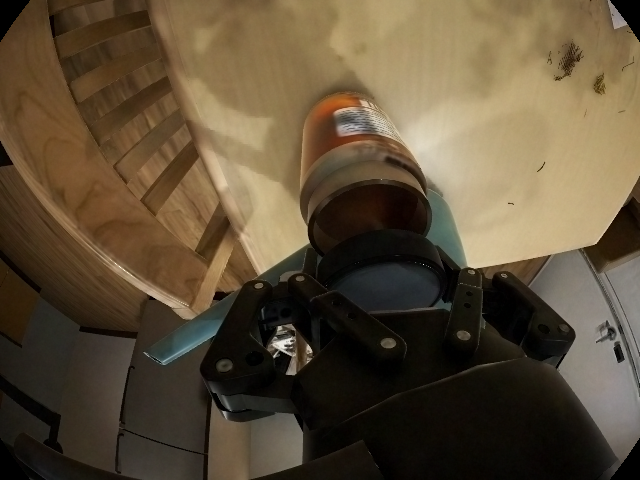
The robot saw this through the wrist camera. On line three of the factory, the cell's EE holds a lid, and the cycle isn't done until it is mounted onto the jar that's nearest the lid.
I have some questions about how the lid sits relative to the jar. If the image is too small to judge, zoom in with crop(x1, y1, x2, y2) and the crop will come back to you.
crop(270, 110, 490, 330)
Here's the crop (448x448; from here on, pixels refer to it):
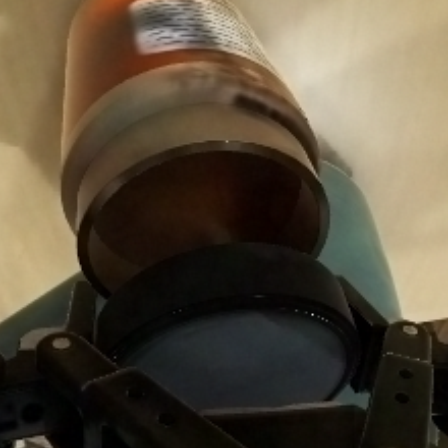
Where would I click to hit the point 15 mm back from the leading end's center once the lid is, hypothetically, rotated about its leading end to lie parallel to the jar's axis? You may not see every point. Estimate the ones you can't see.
[230, 382]
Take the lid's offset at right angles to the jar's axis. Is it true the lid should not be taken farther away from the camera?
Yes
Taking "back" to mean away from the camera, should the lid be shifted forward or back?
forward
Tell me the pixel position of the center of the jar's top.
[206, 247]
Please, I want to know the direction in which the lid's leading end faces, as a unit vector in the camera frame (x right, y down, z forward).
[0.00, -0.70, 0.71]
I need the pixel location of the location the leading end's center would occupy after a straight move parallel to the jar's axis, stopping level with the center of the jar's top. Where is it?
[217, 313]
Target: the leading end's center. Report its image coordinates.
[221, 336]
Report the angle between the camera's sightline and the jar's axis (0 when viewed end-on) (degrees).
48°
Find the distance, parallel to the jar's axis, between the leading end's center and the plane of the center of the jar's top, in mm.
8.3 mm
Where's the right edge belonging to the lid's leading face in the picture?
[344, 310]
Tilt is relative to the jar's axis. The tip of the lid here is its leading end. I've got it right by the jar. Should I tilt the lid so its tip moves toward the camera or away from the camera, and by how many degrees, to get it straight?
Tip toward the camera, 4°
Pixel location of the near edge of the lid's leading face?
[203, 245]
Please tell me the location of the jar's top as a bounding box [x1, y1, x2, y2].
[75, 140, 330, 323]
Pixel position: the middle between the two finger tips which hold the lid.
[207, 294]
